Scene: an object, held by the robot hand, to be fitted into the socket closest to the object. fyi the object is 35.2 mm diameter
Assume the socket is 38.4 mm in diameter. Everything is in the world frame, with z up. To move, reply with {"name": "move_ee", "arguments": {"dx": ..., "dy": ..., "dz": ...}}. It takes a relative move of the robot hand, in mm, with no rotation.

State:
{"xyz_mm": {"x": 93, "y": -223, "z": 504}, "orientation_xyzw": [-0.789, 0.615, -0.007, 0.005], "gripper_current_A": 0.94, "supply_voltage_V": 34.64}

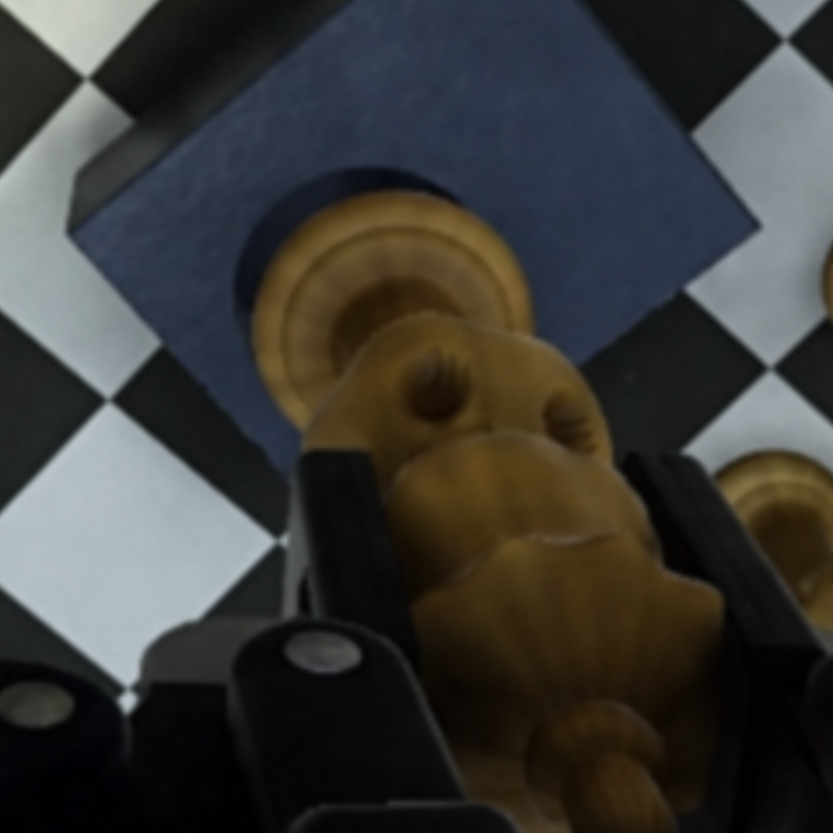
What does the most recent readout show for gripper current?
0.94 A

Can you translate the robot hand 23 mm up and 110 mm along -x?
{"name": "move_ee", "arguments": {"dx": -110, "dy": 0, "dz": 23}}
